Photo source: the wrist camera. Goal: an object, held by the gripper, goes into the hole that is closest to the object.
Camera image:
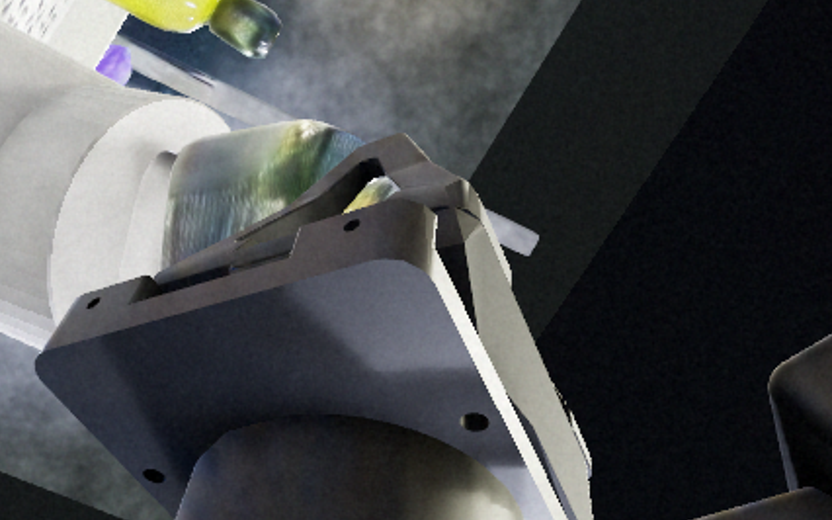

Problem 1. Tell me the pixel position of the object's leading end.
(207, 231)
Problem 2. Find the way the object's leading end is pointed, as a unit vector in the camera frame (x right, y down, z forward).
[-0.68, -0.02, 0.73]
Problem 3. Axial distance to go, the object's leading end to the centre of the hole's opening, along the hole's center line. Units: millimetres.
16.1 mm
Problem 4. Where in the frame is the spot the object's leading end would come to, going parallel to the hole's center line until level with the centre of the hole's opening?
(171, 221)
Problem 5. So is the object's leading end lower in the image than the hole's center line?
No
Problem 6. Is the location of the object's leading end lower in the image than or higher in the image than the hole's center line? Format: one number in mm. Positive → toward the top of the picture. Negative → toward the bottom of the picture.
7.3
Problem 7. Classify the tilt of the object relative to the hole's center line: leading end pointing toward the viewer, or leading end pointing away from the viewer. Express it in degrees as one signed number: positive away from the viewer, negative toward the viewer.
21
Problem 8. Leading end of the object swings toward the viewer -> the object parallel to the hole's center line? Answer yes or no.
Yes
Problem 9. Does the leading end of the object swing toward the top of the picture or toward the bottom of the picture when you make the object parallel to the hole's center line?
Up
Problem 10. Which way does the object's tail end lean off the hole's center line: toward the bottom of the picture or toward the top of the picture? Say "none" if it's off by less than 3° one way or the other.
Up
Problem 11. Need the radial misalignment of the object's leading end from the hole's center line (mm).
7.3 mm
